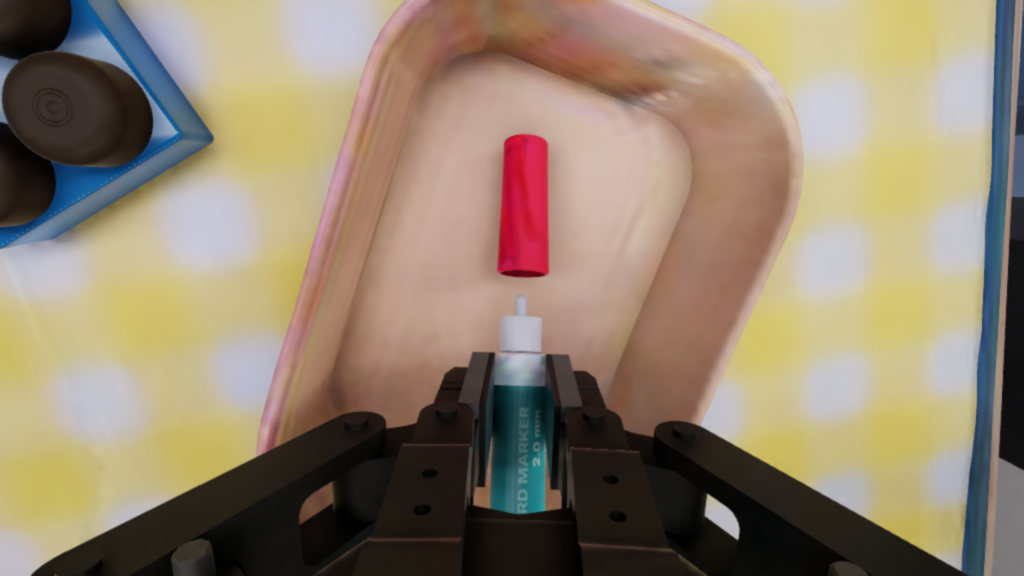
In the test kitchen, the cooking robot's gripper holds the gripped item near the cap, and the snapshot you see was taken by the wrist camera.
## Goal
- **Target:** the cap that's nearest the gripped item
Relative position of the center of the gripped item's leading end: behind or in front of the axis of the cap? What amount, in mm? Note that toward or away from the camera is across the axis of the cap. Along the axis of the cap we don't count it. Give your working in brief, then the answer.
Leading end at (521, 294), cap at (522, 273)
Gap along the axis ≈ 6.7 mm
Pushed straight in, it lands at (522, 272)
Its miss has a component of 0.8 px toward the viewer
Scale that way ≈ 0.5 px/mm
Offset = 0.8 / 0.5 = 1.6 mm
Final answer: 1.6 mm in front
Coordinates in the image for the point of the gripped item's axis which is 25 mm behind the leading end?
(520, 377)
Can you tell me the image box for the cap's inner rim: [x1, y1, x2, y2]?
[500, 270, 545, 276]
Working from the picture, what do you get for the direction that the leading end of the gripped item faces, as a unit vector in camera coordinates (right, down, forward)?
[0.02, -0.99, 0.15]
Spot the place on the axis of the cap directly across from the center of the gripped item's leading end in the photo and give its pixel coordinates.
(522, 294)
